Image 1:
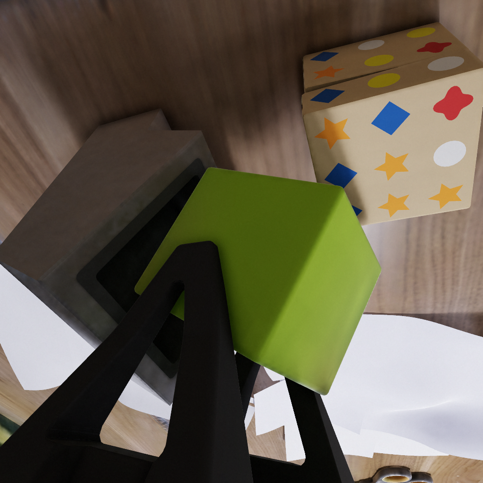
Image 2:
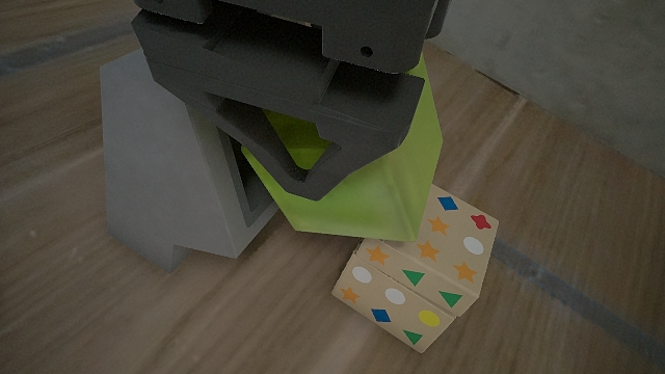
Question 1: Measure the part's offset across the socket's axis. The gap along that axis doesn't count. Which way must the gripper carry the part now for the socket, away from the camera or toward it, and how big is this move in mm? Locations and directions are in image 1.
Toward the camera, 5.4 mm.

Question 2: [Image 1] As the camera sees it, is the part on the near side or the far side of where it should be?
the far side

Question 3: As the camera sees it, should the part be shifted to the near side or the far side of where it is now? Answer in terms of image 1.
the near side

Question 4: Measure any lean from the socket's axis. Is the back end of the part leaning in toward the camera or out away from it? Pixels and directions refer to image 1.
toward

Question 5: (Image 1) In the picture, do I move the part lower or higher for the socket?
Move it lower in the picture.

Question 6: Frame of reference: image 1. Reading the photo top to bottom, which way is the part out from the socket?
Toward the top

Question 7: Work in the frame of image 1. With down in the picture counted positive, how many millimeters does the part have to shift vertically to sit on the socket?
9.0 mm

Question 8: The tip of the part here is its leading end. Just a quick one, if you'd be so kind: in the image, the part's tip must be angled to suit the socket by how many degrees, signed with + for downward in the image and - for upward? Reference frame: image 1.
+3.9°

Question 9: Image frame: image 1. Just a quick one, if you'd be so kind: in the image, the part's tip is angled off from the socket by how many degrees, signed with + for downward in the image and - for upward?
-3.9°

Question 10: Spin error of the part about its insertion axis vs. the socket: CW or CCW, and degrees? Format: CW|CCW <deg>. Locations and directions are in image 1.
CCW 17.6

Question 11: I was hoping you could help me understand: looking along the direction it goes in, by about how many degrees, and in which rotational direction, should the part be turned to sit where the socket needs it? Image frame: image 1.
17.6° clockwise
